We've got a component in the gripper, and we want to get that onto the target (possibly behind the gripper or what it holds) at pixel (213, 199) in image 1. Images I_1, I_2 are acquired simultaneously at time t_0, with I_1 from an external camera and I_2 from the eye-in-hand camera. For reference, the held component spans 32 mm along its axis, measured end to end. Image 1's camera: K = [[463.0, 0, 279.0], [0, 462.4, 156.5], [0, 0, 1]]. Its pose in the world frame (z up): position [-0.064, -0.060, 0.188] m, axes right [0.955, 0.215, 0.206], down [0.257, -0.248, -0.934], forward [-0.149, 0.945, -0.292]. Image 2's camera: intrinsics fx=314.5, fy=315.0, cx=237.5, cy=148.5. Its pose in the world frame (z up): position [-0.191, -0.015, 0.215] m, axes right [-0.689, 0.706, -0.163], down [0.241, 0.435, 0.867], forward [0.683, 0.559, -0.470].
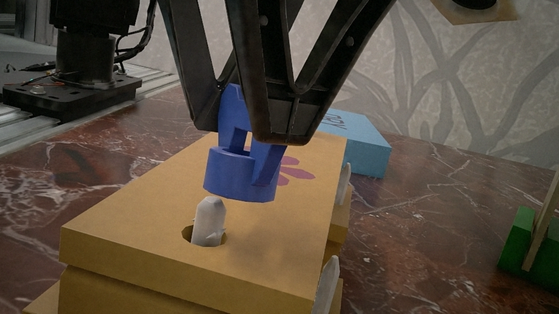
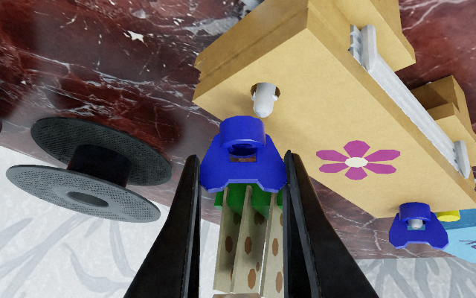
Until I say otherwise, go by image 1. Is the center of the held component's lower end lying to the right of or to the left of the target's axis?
Right

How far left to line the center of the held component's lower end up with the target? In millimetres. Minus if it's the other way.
7.2

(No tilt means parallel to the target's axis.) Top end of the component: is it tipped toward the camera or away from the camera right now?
away

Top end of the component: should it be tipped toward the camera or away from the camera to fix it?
toward

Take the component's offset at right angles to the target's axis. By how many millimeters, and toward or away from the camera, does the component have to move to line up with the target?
5.8 mm away from the camera.

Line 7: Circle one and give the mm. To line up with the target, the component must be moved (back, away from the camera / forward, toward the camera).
Back, away from the camera, 5.8 mm
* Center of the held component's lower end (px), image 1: [238, 193]
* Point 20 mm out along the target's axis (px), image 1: [224, 138]
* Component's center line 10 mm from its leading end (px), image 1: [244, 160]
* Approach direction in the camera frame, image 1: [-0.21, 0.93, 0.29]
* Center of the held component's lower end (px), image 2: [242, 125]
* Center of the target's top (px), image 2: [261, 114]
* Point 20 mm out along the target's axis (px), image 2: [256, 151]
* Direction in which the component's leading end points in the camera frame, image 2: [-0.01, -0.92, 0.40]
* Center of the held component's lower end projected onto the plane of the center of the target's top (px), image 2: [243, 116]
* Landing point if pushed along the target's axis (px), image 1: [235, 210]
